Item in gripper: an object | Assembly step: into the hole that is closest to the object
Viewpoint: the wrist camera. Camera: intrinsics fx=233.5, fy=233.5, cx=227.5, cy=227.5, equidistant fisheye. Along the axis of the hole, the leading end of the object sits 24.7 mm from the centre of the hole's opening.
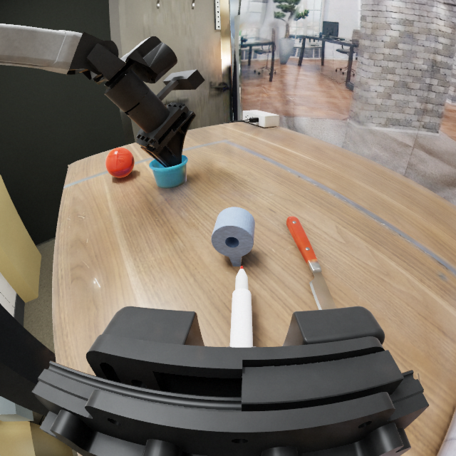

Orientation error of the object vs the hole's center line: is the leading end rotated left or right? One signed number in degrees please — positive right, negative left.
-5
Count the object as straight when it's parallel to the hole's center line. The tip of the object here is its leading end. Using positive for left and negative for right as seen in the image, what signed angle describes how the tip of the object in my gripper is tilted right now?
5°
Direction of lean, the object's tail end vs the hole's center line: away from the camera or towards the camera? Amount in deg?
Towards, 8°
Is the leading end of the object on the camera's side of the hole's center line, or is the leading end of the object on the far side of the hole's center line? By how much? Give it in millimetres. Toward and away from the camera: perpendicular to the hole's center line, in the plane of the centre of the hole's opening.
Far side, 6.4 mm
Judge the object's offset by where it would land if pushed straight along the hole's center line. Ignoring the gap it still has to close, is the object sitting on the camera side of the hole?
No
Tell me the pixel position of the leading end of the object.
[241, 266]
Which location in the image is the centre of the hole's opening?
[232, 242]
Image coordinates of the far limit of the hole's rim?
[231, 247]
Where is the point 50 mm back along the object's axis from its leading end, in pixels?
[241, 304]
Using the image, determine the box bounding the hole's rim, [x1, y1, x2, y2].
[225, 236, 239, 247]
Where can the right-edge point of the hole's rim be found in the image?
[239, 243]
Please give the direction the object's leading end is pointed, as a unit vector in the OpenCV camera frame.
[0.05, -0.50, 0.87]
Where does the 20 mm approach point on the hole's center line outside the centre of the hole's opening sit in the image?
[229, 255]
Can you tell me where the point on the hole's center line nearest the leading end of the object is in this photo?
[228, 259]
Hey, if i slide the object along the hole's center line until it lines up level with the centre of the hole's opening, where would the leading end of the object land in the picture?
[244, 248]
